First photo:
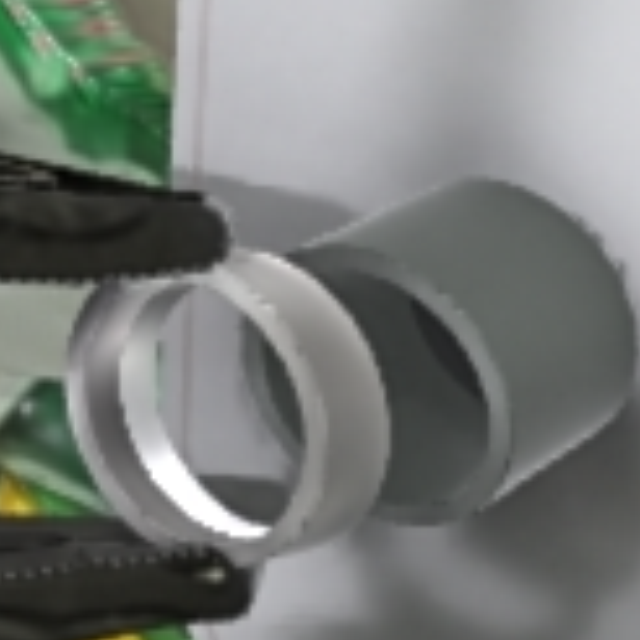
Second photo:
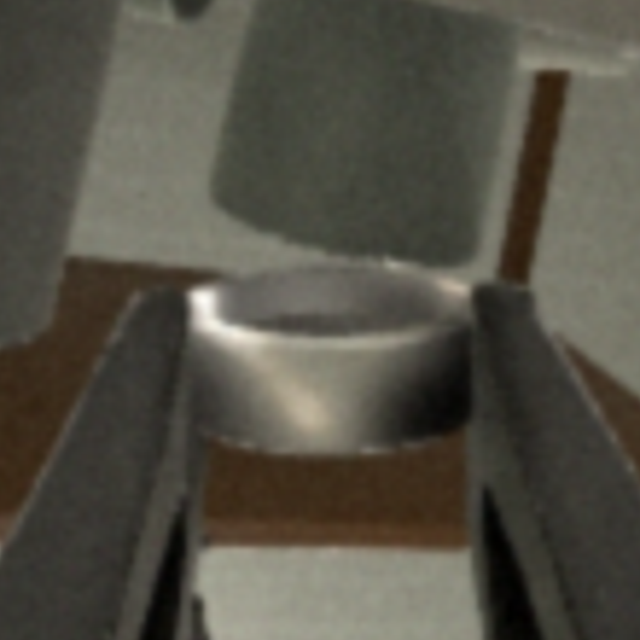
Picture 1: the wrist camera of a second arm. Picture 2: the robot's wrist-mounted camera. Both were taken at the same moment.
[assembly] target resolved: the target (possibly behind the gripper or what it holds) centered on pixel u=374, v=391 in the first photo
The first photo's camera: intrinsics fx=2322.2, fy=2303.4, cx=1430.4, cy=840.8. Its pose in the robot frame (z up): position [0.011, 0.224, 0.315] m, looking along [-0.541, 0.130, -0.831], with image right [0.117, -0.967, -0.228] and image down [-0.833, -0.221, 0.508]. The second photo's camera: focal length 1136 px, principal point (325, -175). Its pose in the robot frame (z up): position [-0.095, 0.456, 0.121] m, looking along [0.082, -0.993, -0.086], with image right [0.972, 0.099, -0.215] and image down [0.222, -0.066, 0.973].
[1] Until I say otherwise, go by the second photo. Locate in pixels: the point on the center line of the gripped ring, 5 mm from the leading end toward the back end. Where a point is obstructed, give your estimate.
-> (330, 360)

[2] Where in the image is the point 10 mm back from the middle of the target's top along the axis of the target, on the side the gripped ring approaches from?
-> (319, 326)

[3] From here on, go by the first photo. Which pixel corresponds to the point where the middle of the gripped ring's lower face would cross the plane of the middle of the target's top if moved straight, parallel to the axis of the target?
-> (300, 383)

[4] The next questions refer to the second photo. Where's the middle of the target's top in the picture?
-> (342, 217)

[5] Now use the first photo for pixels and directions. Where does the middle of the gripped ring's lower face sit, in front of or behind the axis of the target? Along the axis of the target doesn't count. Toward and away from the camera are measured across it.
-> behind

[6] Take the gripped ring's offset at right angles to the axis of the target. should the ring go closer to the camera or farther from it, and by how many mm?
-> closer to the camera, 7 mm

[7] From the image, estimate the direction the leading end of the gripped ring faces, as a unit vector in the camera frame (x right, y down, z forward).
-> [0.28, -0.30, 0.91]

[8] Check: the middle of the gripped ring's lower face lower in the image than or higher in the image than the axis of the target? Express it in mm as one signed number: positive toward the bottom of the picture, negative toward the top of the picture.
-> -3

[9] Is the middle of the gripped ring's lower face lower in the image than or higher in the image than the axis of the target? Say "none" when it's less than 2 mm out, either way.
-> higher

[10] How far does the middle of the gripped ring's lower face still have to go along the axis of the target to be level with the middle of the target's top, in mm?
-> 5 mm

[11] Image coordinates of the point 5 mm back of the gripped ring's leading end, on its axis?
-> (218, 411)

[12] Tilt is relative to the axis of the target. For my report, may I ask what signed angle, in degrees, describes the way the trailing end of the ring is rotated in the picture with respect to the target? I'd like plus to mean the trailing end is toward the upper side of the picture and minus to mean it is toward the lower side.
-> +13°

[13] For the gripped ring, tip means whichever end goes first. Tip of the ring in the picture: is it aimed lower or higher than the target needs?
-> lower

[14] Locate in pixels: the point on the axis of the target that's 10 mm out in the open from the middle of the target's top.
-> (302, 432)

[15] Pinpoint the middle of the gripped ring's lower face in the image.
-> (262, 404)

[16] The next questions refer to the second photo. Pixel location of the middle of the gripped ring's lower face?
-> (330, 299)

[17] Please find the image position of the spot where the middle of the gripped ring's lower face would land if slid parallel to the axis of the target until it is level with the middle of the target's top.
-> (342, 239)

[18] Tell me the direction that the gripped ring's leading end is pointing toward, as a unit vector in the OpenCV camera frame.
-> [-0.01, -0.99, 0.15]

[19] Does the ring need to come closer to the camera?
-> No.

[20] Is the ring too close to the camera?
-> Yes.
